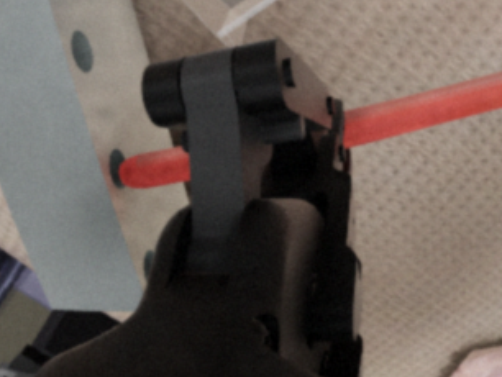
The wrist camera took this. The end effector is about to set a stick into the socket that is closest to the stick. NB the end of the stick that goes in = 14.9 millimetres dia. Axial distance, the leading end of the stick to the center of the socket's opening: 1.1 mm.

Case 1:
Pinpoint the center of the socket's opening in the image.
[118, 168]
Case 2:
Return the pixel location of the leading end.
[123, 174]
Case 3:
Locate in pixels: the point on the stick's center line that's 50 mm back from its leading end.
[240, 154]
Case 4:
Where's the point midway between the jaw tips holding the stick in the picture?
[318, 141]
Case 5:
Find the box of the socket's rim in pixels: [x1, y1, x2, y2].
[109, 148, 127, 189]
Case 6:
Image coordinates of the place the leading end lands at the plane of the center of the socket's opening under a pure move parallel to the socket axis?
[121, 174]
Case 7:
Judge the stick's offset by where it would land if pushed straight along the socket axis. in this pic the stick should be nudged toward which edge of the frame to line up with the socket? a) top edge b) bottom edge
a
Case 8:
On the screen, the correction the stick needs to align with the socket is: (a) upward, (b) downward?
(a) upward
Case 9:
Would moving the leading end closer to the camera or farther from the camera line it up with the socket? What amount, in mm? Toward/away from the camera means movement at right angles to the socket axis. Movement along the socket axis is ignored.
Closer, 2 mm
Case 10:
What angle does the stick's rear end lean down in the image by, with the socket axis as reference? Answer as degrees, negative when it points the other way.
-1
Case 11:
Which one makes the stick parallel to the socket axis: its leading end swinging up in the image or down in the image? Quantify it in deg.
Up, 1 degree
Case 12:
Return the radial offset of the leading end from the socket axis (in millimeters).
3 mm
